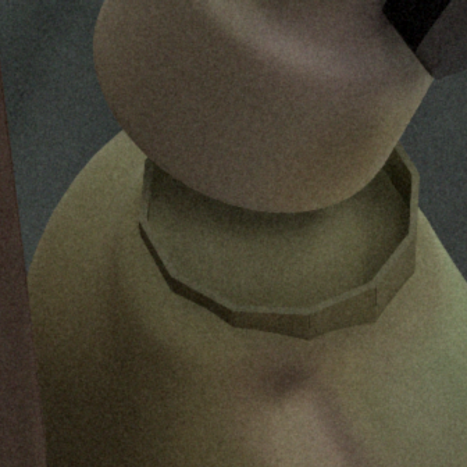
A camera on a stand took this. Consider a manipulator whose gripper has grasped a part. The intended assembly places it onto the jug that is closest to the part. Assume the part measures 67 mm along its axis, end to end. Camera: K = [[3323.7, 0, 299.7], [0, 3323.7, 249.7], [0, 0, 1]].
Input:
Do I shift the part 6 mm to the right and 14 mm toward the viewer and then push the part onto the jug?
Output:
No. Tilt the part's upper end 22° to the left and 3° toward the viewer, pivoting on its leading end. Then make that move, and guide it straight on.

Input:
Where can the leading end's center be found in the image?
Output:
(242, 85)

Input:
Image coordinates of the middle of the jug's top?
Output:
(280, 196)

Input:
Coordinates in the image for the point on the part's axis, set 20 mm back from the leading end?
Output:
(283, 15)

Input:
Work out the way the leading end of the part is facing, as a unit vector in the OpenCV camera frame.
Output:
[-0.37, 0.57, 0.74]

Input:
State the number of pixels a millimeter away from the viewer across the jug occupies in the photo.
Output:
4.5

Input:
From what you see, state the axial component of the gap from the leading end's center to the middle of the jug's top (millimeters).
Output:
15 mm

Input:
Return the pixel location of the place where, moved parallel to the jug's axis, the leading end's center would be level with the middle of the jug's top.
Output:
(243, 132)

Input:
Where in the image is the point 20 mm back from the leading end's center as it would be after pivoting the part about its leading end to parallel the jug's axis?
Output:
(241, 16)
